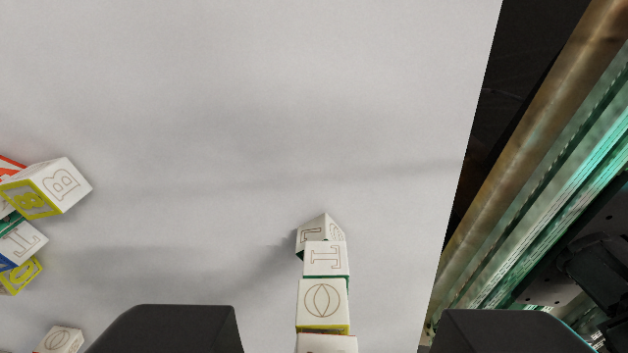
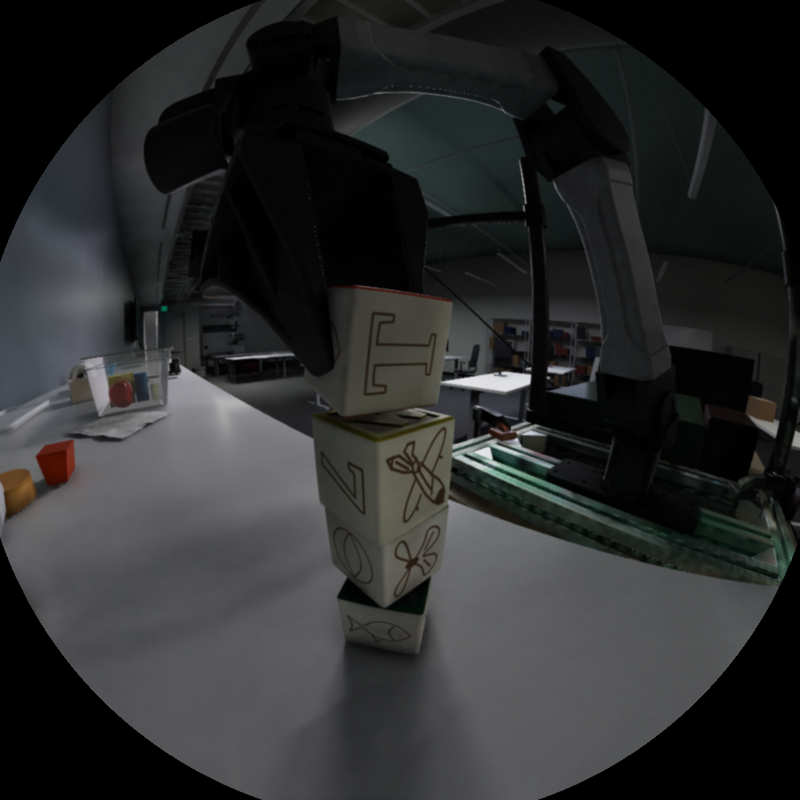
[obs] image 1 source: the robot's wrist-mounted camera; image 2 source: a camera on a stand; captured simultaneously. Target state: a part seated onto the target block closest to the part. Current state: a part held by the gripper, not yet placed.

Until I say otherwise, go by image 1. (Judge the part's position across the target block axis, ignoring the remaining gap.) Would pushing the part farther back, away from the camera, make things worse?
No

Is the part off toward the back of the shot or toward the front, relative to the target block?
Toward the front

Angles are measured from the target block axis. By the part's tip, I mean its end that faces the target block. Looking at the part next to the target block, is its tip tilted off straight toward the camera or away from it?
Its tip is tilted off toward the camera.

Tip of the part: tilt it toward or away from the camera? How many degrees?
Away, 9°

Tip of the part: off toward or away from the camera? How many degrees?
Toward, 9°
